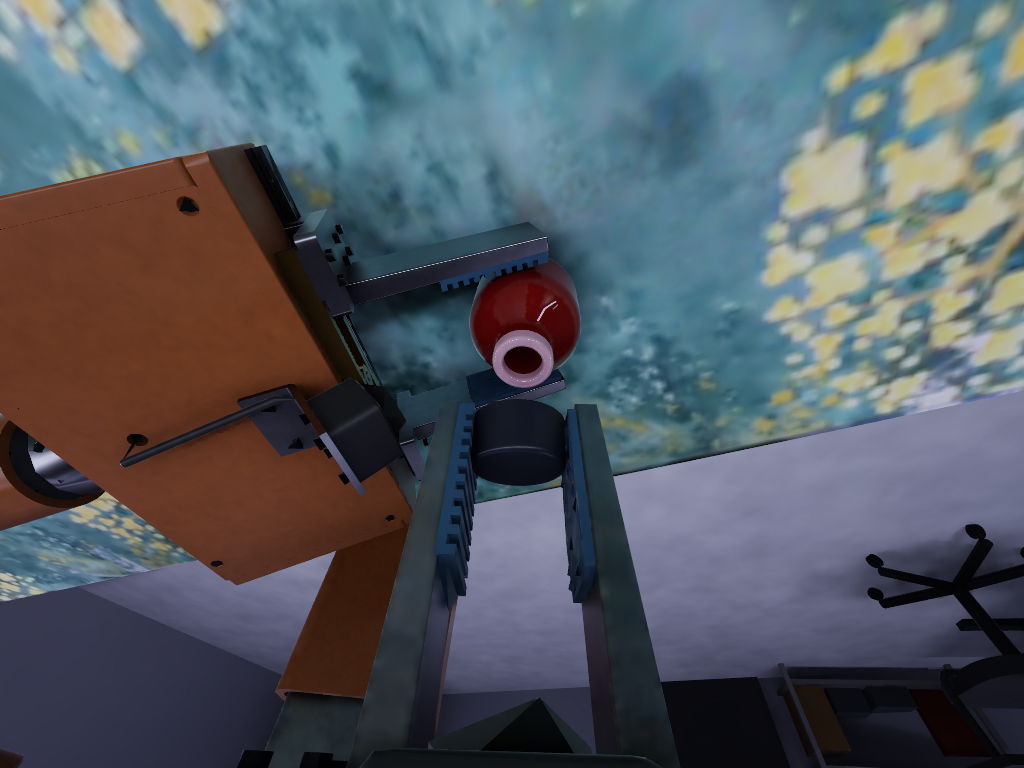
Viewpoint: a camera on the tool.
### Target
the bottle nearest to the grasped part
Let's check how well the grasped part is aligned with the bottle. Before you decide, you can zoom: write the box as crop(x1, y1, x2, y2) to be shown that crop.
crop(390, 300, 610, 520)
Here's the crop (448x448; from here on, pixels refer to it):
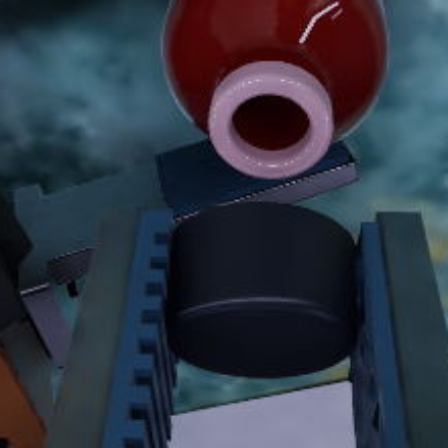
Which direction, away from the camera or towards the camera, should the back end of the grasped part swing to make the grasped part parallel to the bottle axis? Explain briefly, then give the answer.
If it were straight, the grasped part would be seen about 44° from end-on
It's seen about 61° from end-on
Its back end leans 61 - 44 = 17° away from the camera, so its leading end points towards the camera
So: Towards
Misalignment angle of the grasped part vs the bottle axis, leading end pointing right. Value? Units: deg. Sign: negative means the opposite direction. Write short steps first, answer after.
Leading end at (261, 250)
10 mm back along its center line: (260, 317)
If it were straight, that would be at (258, 305)
The difference has a component of 2.6 px right
At about 7.73 px/mm, that's 2.6 / 7.73 = 0.3 mm
Its back end leans asin(0.3 / 10) = 2° that way, so its leading end points left
So: -2
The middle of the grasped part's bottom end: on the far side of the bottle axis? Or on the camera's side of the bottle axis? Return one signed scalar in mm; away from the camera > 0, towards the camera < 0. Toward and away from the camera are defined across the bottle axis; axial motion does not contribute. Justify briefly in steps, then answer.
Leading end at (261, 250), bottle at (269, 132)
Gap along the axis ≈ 32.7 mm
Pushed straight on, it lands at (269, 117)
Its miss has a component of 14.7 px towards the camera
Scale that way ≈ 4.77 px/mm
Offset = 14.7 / 4.77 = 3.1 mm
So: -3.1
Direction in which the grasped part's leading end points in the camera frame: [0.03, -0.82, 0.57]
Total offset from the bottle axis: 3.1 mm
